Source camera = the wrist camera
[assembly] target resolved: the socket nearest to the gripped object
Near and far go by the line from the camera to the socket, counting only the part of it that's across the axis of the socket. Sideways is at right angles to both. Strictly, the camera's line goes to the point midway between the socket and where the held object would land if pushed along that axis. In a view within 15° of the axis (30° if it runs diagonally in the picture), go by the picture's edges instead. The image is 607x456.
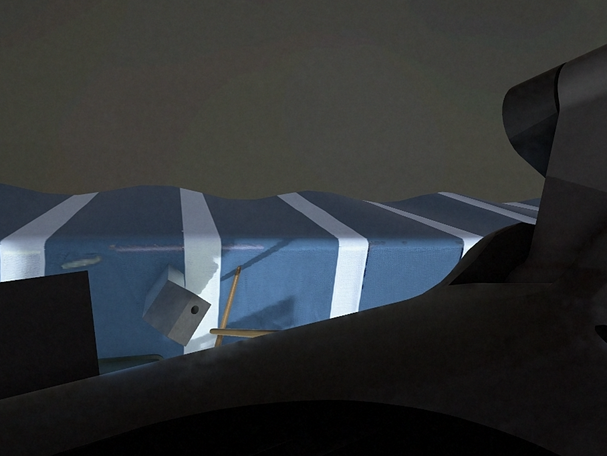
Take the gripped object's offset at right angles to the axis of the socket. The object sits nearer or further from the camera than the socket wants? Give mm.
Further, 12.6 mm.
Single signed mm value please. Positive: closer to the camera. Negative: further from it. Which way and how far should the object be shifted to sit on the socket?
12.6
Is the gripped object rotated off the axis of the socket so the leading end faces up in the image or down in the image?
Down
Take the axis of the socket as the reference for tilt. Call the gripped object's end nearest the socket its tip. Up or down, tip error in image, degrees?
Down 16°
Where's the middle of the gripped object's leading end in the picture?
[210, 331]
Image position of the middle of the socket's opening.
[194, 309]
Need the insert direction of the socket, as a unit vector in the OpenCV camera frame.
[-0.66, -0.14, 0.74]
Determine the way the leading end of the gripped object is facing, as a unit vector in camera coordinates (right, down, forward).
[-0.70, 0.15, 0.70]
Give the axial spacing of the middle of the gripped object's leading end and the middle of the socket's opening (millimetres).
10.2
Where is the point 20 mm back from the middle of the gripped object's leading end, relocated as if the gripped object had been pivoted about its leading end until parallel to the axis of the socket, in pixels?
[228, 342]
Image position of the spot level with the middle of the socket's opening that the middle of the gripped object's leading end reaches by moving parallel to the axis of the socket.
[202, 326]
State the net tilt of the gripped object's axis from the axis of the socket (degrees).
17
